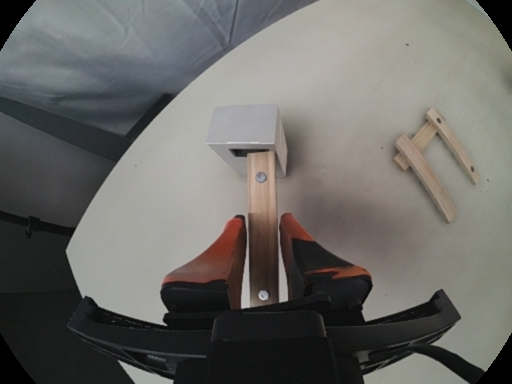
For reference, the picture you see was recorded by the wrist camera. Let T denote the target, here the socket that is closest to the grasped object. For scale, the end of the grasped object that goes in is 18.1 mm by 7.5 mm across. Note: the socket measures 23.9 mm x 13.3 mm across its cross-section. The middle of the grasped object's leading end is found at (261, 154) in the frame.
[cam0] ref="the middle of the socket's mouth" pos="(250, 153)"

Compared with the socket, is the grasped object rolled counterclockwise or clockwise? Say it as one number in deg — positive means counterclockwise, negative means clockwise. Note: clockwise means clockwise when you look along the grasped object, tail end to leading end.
-2
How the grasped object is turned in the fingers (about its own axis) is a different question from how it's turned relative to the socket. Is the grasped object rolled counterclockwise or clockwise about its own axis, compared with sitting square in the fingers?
counterclockwise
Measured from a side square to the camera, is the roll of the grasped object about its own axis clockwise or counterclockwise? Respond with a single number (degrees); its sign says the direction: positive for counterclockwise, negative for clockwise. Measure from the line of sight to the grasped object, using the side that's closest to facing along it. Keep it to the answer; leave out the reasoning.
+9
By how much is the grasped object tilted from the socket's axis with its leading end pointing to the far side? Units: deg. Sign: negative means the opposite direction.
+2
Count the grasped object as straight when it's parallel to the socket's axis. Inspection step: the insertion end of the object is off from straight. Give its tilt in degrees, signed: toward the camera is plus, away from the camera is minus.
-2°
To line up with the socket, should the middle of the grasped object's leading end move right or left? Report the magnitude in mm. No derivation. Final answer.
left, 7.5 mm
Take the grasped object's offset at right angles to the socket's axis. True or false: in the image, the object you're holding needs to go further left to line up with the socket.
True
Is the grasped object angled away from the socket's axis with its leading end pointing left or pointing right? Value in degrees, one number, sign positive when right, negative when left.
-8
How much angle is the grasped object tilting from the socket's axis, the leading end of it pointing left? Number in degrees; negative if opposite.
+8
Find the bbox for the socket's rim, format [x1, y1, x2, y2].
[231, 149, 268, 157]
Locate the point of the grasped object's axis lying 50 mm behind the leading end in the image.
(263, 228)
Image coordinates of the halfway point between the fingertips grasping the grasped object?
(263, 226)
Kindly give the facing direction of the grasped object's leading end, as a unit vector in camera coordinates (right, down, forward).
[-0.02, -0.98, 0.21]
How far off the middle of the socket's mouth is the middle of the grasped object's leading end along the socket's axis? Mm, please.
1.3 mm
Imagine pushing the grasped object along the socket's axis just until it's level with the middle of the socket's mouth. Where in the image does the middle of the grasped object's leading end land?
(261, 152)
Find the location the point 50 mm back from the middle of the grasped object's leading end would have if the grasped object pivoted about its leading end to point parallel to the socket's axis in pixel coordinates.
(252, 227)
